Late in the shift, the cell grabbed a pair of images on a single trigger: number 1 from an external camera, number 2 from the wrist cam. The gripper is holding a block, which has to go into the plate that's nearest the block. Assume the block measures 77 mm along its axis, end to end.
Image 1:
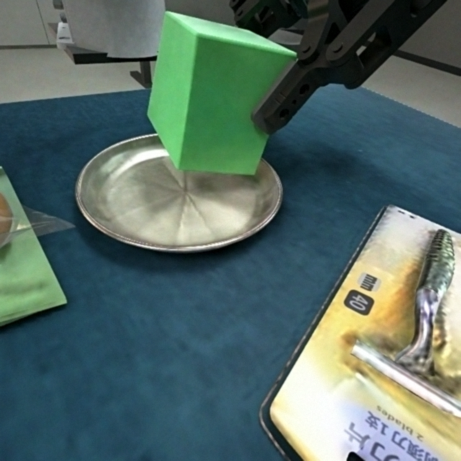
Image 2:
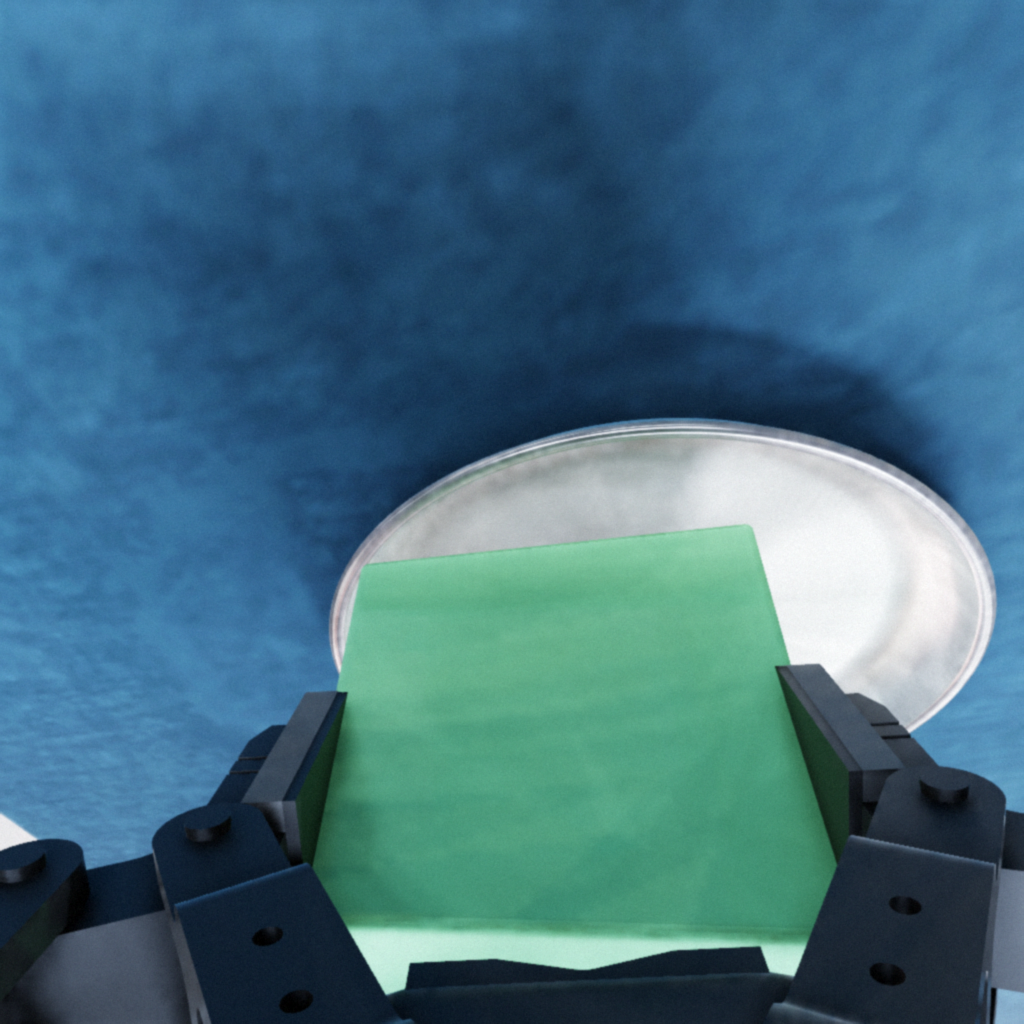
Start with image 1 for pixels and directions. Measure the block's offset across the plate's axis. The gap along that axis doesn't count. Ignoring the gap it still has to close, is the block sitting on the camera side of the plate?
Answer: No

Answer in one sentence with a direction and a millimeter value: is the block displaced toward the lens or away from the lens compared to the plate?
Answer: It is displaced 23.4 mm away from the lens.

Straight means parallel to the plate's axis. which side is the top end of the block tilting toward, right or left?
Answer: right

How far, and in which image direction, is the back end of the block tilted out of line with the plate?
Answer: 15° to the right

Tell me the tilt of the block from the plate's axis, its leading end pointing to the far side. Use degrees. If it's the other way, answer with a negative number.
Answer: -1
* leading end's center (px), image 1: (199, 145)
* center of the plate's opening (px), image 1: (184, 176)
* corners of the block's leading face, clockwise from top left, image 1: (146, 115), (216, 126), (254, 176), (176, 171)
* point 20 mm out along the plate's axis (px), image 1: (184, 151)
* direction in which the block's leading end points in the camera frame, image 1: [-0.35, 0.70, 0.62]
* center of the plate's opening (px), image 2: (650, 660)
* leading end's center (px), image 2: (564, 665)
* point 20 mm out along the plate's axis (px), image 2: (658, 743)
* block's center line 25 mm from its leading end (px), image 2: (575, 763)
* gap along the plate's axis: 12.4 mm
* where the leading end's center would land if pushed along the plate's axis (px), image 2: (562, 614)
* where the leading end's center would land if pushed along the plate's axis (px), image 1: (199, 160)

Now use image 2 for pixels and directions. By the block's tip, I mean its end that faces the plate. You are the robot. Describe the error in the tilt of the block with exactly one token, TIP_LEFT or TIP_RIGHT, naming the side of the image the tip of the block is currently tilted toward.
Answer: TIP_LEFT

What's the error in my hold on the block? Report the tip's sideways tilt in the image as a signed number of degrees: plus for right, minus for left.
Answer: -4°
